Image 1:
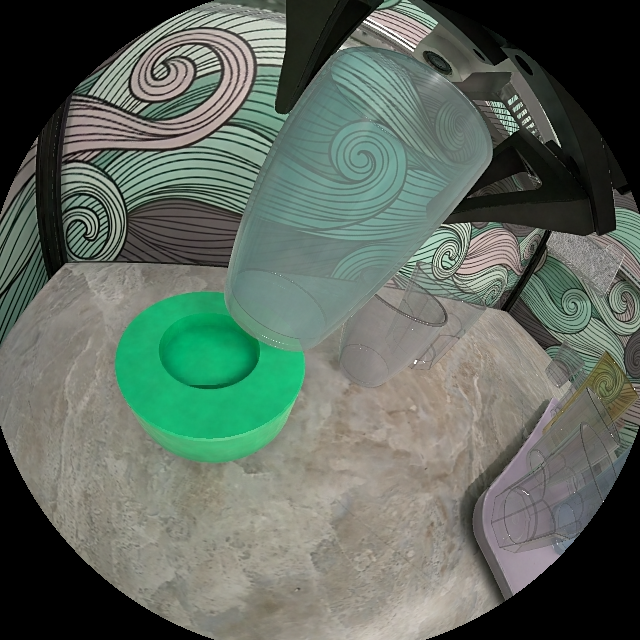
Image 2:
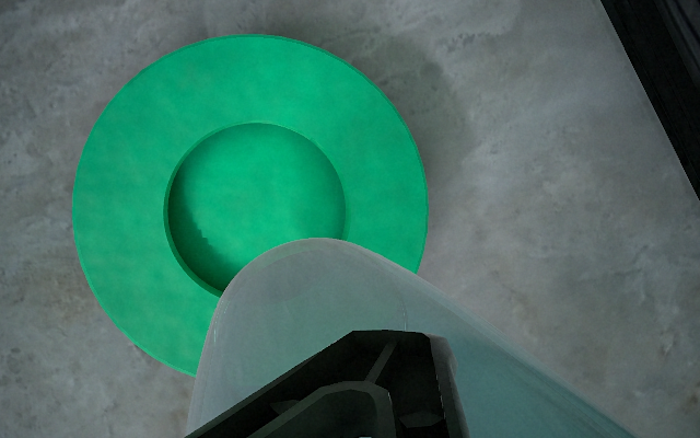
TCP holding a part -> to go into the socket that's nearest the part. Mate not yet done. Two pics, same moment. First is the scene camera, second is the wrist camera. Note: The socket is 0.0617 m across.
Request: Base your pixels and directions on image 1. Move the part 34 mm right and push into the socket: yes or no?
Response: No. That move goes the wrong way. Swing the part's back end 14° left, pivoting on its leading end. Shift the part 34 mm left. Then slide it straight in.
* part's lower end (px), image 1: [275, 310]
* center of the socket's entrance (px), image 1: [209, 345]
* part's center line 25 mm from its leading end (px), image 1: [298, 271]
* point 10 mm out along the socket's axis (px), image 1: [209, 332]
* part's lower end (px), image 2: [310, 328]
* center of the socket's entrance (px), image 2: [259, 213]
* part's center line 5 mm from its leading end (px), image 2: [314, 336]
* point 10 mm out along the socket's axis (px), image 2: [260, 215]
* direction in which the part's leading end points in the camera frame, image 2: [-0.26, -0.29, 0.92]
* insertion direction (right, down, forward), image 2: [-0.17, -0.07, 0.98]
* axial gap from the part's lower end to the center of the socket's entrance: 31 mm
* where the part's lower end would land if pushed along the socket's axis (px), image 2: [300, 305]
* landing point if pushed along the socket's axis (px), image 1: [265, 351]
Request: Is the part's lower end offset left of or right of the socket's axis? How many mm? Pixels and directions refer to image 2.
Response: 14 mm right
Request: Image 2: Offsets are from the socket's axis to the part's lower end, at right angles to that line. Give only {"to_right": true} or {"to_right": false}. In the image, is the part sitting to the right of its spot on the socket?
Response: {"to_right": true}
